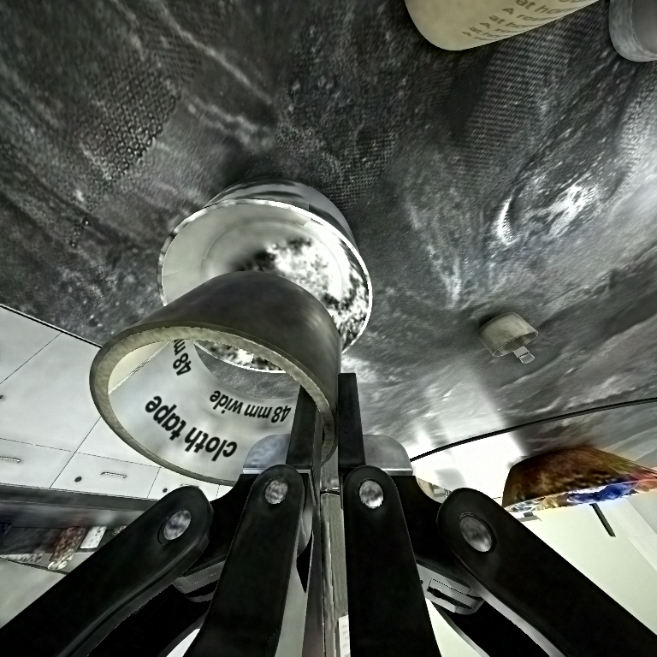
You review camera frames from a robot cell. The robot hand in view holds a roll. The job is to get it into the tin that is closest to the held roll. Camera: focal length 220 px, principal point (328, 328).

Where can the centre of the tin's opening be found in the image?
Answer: (272, 312)
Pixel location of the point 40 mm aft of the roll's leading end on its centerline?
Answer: (231, 407)
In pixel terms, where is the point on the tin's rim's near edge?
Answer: (293, 211)
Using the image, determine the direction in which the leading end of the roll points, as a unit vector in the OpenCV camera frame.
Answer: [0.05, -0.49, 0.87]
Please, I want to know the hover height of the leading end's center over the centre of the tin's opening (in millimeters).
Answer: 19.5 mm
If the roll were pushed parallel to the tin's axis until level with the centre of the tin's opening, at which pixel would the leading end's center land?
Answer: (267, 325)
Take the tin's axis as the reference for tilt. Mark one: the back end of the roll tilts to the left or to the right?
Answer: left
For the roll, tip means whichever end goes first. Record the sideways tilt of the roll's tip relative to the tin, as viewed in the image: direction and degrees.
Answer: Right, 10°
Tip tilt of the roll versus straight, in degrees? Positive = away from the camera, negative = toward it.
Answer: +10°
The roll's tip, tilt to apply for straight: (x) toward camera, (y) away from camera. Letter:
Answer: x
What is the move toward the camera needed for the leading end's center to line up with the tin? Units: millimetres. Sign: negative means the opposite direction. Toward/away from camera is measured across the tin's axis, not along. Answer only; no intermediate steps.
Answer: 11.5
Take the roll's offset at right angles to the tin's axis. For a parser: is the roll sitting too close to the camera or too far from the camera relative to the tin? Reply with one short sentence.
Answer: It is too far from the camera.
